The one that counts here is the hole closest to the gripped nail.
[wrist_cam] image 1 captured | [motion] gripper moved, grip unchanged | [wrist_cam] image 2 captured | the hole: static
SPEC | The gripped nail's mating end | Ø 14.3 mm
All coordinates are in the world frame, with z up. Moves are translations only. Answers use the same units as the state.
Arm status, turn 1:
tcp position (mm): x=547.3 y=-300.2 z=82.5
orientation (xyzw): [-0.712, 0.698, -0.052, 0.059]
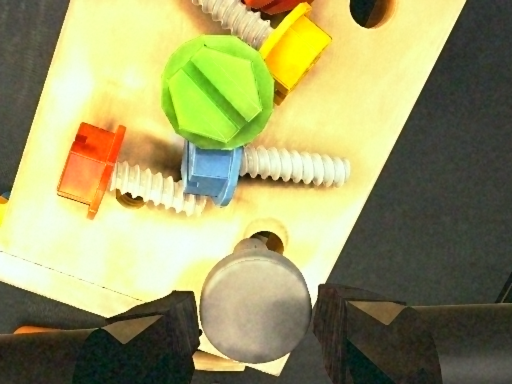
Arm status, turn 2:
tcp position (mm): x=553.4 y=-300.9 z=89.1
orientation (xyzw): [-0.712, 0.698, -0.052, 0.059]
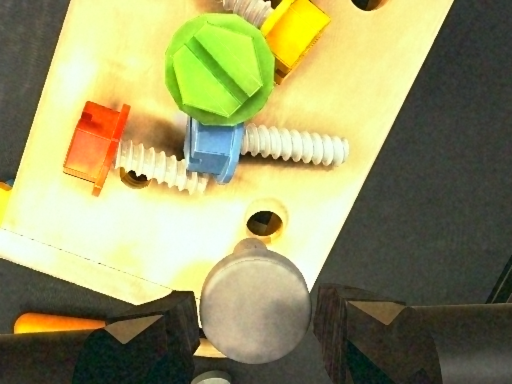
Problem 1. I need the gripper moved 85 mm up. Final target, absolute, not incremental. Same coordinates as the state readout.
x=553.4 y=-300.9 z=174.1
